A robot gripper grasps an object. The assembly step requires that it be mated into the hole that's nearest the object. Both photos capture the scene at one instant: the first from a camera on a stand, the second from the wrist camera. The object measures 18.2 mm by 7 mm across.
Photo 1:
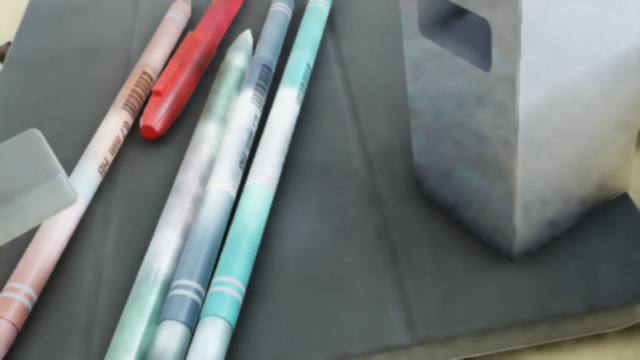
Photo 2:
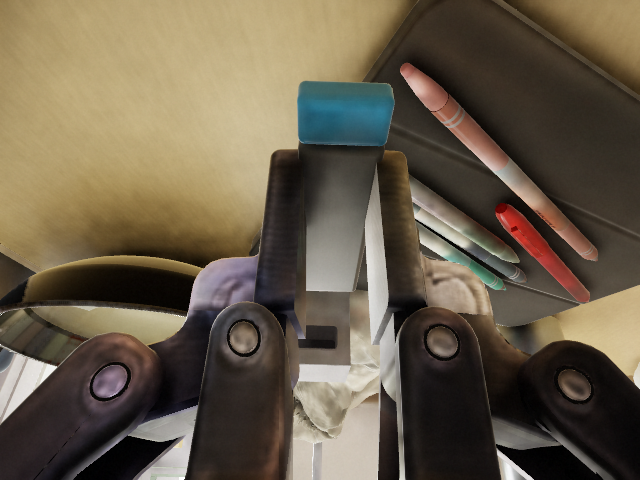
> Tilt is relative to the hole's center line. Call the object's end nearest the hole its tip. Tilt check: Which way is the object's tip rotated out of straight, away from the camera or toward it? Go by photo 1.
The tip is rotated 3° toward the camera.
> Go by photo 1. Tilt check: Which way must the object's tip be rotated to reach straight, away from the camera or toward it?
The tip must be rotated 3° away from the camera.
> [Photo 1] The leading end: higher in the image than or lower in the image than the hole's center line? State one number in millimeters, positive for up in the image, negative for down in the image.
9.1
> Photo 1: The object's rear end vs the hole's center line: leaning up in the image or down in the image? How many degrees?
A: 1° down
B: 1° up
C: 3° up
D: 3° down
D
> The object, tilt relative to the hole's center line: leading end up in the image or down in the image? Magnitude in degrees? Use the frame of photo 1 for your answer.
3° up
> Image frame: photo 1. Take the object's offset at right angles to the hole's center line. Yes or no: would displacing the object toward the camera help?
No
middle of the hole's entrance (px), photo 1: (452, 28)
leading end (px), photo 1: (58, 161)
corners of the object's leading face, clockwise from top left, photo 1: (34, 122), (53, 152), (83, 203), (64, 172)
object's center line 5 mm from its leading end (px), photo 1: (31, 176)
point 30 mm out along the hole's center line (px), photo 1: (332, 87)
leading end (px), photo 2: (328, 283)
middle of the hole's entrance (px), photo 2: (315, 336)
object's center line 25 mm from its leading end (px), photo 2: (332, 239)
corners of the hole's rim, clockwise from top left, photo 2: (293, 324), (337, 326), (337, 348), (292, 347)
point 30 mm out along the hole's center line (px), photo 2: (315, 316)
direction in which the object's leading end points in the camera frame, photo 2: [-0.03, 0.60, 0.80]
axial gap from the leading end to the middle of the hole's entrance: 81.7 mm
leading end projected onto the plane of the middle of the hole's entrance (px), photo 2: (322, 352)
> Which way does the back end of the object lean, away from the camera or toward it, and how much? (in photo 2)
Away from the camera, 5 degrees.
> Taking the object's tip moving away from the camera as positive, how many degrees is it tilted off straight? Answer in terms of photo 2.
-5°
